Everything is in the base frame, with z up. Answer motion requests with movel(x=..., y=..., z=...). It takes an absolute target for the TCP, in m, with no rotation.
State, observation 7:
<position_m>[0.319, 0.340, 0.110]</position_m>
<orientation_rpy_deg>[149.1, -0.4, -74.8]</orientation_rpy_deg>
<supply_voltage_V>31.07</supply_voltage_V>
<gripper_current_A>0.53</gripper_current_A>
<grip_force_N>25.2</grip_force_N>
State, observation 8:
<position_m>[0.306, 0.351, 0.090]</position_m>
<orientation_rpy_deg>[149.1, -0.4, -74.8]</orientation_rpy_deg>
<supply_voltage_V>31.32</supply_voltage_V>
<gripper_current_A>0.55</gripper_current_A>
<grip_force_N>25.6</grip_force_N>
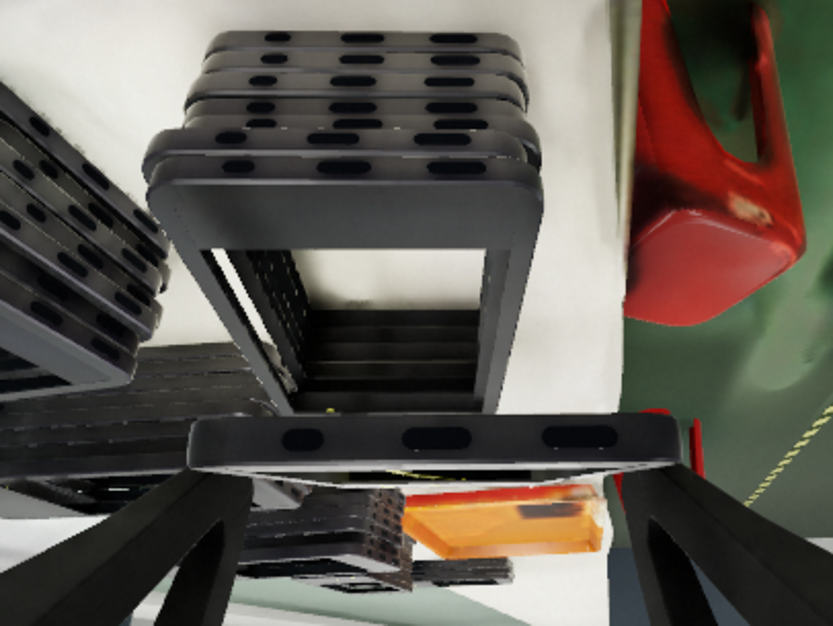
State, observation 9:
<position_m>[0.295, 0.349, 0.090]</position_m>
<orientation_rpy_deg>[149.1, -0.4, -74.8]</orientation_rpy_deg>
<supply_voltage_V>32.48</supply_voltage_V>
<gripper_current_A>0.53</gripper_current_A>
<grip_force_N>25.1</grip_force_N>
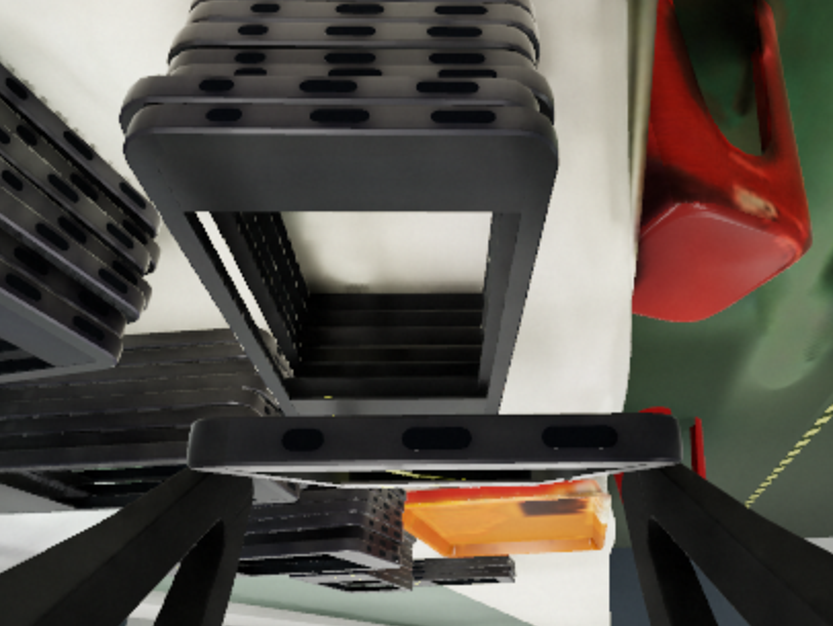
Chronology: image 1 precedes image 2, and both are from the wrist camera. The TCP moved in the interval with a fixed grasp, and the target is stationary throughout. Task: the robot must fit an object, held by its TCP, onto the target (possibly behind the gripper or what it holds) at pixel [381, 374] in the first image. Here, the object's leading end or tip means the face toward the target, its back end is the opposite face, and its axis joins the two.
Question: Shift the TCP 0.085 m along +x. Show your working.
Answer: Now at [0.295, 0.349, 0.090]
Move by [0.085, 0.000, 0.000]
x: 0.295 + 0.085 = 0.380
y: 0.349 + 0.000 = 0.349
z: 0.090 + 0.000 = 0.090
Answer: movel(x=0.380, y=0.349, z=0.090)
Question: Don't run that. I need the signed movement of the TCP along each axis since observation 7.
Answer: [-0.024, 0.009, -0.020]
